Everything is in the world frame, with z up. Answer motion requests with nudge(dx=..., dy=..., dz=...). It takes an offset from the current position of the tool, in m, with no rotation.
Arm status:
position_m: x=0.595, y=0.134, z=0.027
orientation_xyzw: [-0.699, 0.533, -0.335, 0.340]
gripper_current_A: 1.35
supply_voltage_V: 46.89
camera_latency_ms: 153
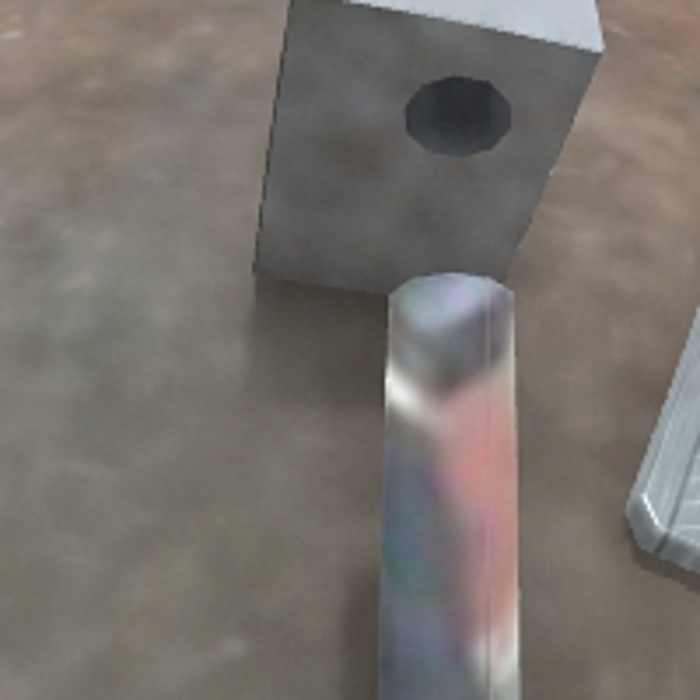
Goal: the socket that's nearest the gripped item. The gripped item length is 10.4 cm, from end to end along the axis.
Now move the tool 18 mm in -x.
nudge(dx=-0.018, dy=0.000, dz=0.000)
